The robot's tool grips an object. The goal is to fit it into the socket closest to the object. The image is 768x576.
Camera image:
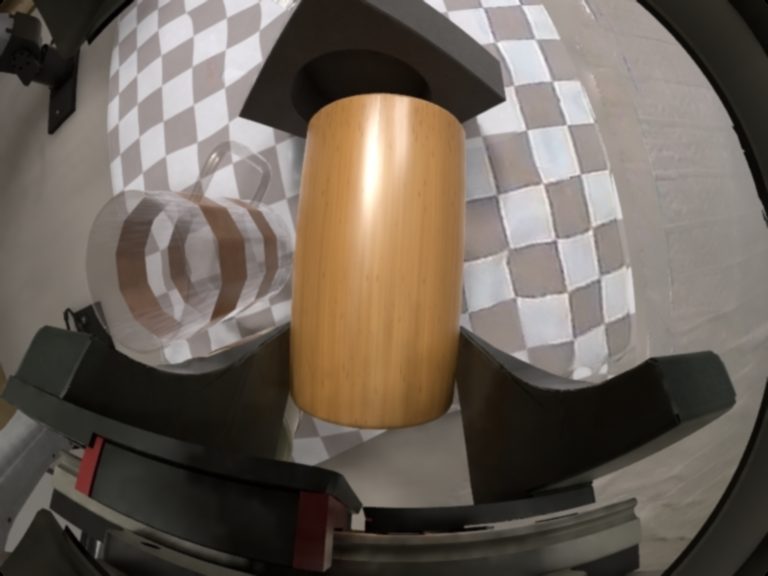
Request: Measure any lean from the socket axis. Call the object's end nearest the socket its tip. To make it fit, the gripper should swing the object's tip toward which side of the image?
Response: Right
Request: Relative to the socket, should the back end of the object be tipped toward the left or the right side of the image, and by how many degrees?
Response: Toward the left side, 2.4 degrees
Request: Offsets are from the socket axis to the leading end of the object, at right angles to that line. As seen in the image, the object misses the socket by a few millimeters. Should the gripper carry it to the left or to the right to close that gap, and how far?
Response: To the left, 14.4 mm
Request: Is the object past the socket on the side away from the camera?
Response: No
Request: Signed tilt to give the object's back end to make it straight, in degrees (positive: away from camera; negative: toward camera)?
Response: -9.9°
